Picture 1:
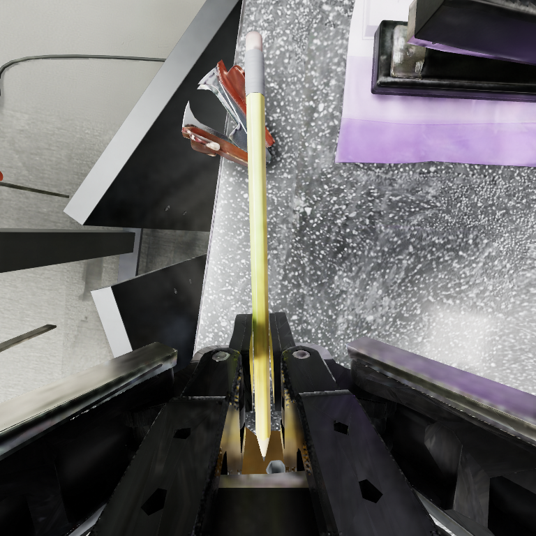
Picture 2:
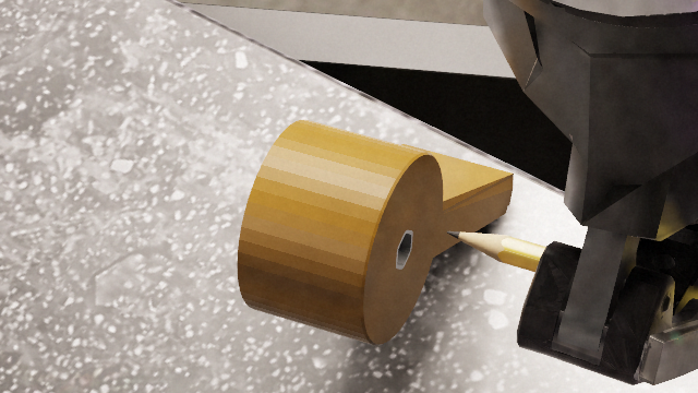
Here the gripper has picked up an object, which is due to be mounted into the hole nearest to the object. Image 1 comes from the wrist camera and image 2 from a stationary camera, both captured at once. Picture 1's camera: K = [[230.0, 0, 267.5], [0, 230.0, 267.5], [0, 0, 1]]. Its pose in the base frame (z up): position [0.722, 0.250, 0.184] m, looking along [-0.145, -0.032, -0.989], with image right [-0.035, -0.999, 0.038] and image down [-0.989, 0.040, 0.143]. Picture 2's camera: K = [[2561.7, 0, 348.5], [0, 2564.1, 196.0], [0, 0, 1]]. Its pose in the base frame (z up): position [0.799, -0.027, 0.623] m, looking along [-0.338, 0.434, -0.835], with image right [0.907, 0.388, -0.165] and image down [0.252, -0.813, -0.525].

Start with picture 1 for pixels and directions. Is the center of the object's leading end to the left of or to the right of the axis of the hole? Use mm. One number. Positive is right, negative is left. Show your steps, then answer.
Leading end at (264, 460), hole at (276, 469)
Gap along the axis ≈ 9.6 mm
Pushed straight in, it lands at (264, 476)
Its miss has a component of 11.9 px left
Scale that way ≈ 1.9 px/mm
Offset = 11.9 / 1.9 = 6.3 mm
=> -6.3
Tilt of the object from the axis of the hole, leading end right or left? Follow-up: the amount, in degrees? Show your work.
Leading end at (264, 460)
50 mm back along its center line: (261, 371)
If it were straight, that would be at (260, 370)
The difference has a component of 1.7 px right
At about 2.08 px/mm, that's 1.7 / 2.08 = 0.8 mm
Its back end leans asin(0.8 / 50) = 1° that way, so its leading end points left
=> 1° left
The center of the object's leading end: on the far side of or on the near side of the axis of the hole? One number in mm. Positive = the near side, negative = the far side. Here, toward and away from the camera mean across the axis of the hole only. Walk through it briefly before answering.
Picture 1: leading end at (264, 460), hole at (276, 469)
Picture 2: leading end at (447, 232), hole at (404, 249)
Let g be the gap along the axis, d the offset away from picture 1's camera, and s the offset to the right in picture 1
s ≈ -6.3 mm
In picture 1 it looks 3.5 mm out along the axis: 0.65 g + 0.76 d + 0.02 s = 3.5
In picture 2 it looks 9.1 mm out along the axis: 0.95 g + 0.28 d - 0.14 s = 9.1
Solving: g = 9.7 mm, d = -3.5 mm
=> 3.5
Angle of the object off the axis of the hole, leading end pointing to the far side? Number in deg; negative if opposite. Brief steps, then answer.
If it were straight, the object would be seen about 42° from end-on
It's seen about 41° from end-on
Its back end leans 42 - 41 = 1° to the near side, so its leading end points to the far side
=> 1
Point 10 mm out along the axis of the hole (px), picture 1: (275, 453)
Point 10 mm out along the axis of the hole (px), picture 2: (441, 260)
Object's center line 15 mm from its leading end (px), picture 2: (502, 248)
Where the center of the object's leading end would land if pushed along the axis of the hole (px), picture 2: (411, 222)
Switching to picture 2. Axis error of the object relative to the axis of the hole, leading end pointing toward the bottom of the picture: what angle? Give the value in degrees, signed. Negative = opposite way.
-1
